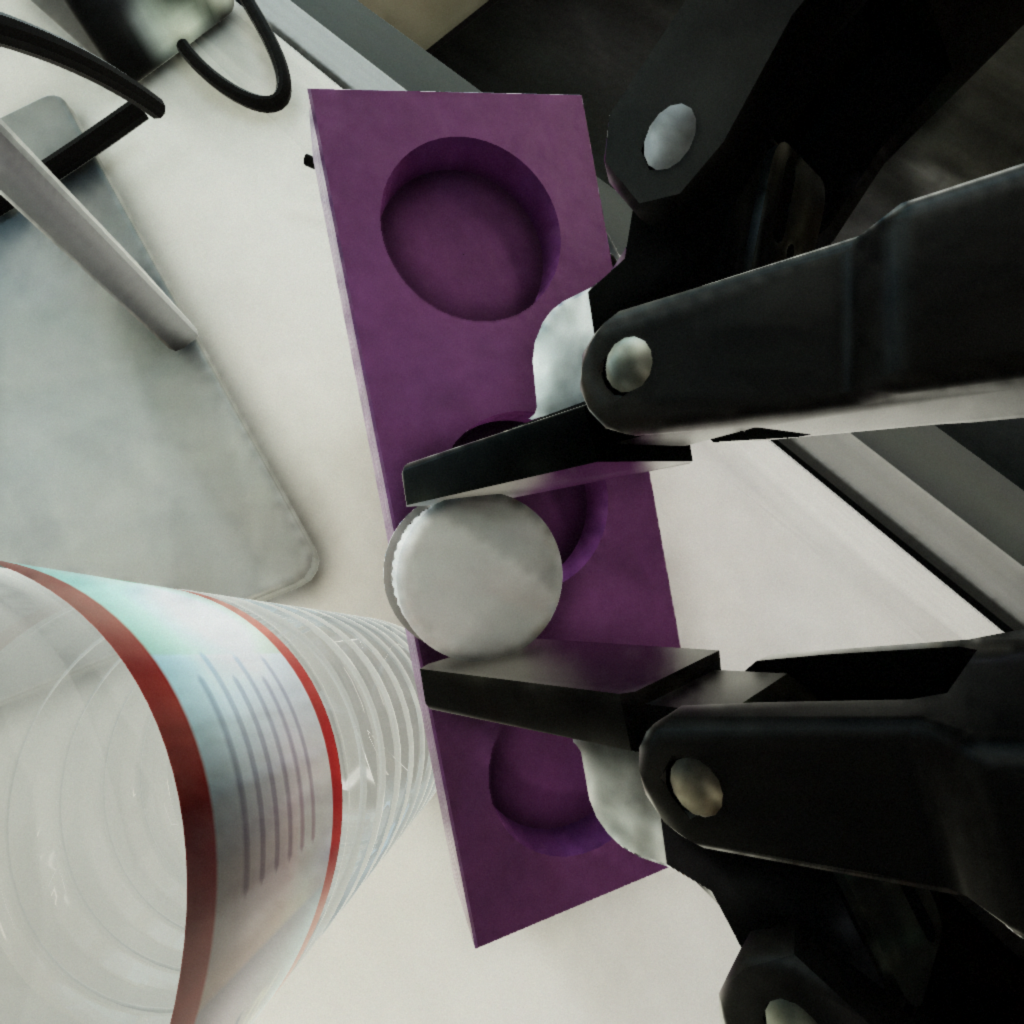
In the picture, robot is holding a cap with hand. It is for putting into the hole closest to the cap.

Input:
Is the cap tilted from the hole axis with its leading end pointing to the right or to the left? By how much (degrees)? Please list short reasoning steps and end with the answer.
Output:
Leading end at [463, 570]
10 mm back along its center line: [475, 573]
If it were straight, that would be at [475, 575]
The difference has a component of 0.7 px to the left
At about 6.21 px/mm, that's 0.7 / 6.21 = 0.1 mm
Its rear end leans asin(0.1 / 10) = 1° that way, so its leading end points to the right
Final answer: right, 1°

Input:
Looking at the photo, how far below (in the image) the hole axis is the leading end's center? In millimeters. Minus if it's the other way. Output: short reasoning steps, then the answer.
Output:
Leading end at [463, 570], hole at [525, 501]
Gap along the axis ≈ 0.5 mm
Pushed straight in, it lands at [462, 570]
Its miss has a component of 68.4 px toward the bottom of the picture
Scale that way ≈ 5.61 px/mm
Offset = 68.4 / 5.61 = 12.2 mm
Final answer: +12.2
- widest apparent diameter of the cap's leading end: 158 px
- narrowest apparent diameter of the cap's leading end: 153 px
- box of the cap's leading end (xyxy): [383, 492, 536, 649]
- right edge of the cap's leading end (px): [537, 568]
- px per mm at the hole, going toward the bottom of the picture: 5.5
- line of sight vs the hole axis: 18°
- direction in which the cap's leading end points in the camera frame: [-0.27, 0.04, 0.96]
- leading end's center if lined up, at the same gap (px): [526, 501]
